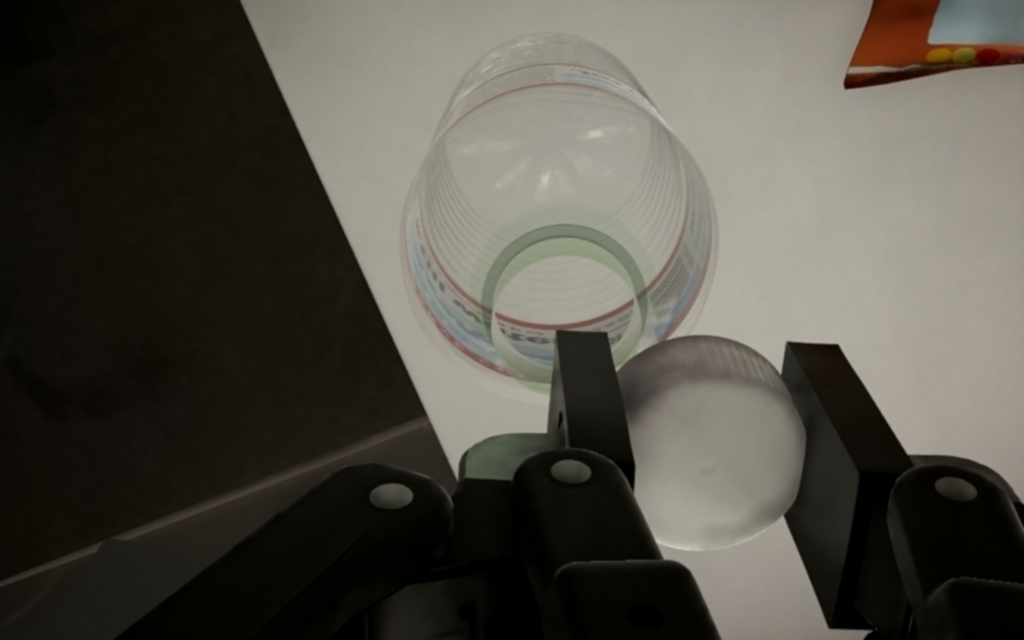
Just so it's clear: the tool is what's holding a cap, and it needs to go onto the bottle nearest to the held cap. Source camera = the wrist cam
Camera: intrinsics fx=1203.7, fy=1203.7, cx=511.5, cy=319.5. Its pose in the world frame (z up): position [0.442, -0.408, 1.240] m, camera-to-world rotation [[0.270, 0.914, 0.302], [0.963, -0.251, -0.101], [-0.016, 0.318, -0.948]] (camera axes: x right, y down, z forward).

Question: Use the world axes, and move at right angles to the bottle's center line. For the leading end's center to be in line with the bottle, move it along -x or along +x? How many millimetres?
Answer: 8.2 mm -x
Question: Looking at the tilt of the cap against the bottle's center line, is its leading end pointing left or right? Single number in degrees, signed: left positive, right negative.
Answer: 1
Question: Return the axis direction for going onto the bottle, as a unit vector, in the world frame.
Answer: [0.00, 0.00, -1.00]
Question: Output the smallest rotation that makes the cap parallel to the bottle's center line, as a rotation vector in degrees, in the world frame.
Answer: [0, -5, 0]
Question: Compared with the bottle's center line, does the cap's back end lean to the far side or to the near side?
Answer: Far side
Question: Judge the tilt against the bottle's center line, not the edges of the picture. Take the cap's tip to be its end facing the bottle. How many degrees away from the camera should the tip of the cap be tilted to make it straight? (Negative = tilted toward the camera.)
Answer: 5°
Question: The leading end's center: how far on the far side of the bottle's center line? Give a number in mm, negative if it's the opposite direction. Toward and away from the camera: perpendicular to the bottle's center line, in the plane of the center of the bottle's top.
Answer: 7.3
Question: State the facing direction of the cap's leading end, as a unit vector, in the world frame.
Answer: [-0.09, -0.01, -1.00]
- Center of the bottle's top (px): [564, 307]
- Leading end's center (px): [693, 425]
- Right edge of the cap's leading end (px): [792, 406]
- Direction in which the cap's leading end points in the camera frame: [-0.01, -0.39, 0.92]
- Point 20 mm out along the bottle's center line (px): [567, 348]
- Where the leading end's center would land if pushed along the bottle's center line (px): [663, 329]
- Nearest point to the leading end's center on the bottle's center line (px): [571, 398]
